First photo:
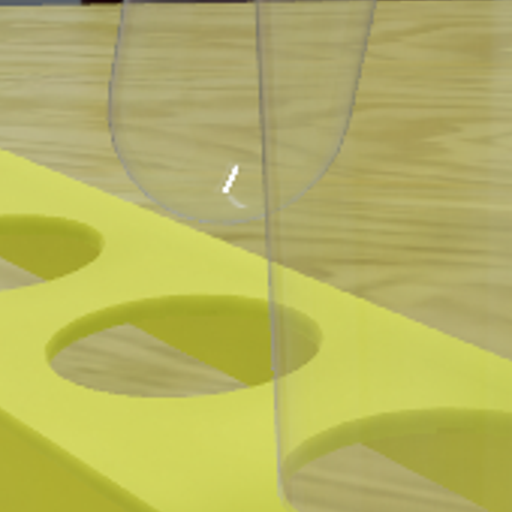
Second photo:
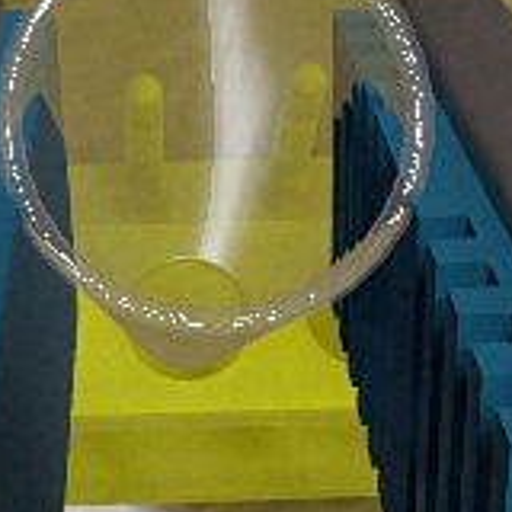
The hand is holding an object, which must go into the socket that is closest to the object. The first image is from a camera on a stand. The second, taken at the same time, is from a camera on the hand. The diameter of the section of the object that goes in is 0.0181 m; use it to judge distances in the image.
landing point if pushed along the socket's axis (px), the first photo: (208, 338)
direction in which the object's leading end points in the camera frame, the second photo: [0.01, 0.12, 0.99]
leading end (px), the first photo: (205, 220)
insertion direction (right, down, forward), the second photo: [-0.01, 0.35, 0.94]
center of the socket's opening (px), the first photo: (181, 343)
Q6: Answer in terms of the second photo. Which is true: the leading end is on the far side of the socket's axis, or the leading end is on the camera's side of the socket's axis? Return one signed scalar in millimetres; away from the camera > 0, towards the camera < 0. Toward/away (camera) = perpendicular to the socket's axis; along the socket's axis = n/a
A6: -2.2
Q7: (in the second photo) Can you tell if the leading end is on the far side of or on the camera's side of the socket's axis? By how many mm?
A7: camera's side, 2.2 mm
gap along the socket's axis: 10.0 mm
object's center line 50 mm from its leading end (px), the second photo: (188, 297)
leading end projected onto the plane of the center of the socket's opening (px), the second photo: (184, 331)
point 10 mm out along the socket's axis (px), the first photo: (177, 225)
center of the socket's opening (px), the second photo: (187, 319)
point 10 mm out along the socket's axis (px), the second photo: (188, 302)
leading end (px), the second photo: (185, 315)
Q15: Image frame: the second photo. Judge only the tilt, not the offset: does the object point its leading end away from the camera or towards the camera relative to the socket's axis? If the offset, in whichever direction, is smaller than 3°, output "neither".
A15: away
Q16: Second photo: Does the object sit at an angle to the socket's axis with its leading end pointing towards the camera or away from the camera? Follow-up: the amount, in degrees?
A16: away, 14°
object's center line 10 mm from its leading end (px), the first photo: (230, 92)
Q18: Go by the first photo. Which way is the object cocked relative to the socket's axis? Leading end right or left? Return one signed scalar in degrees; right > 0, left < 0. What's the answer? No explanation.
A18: -12
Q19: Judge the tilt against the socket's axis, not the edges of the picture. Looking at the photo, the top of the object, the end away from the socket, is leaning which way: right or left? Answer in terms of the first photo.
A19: right
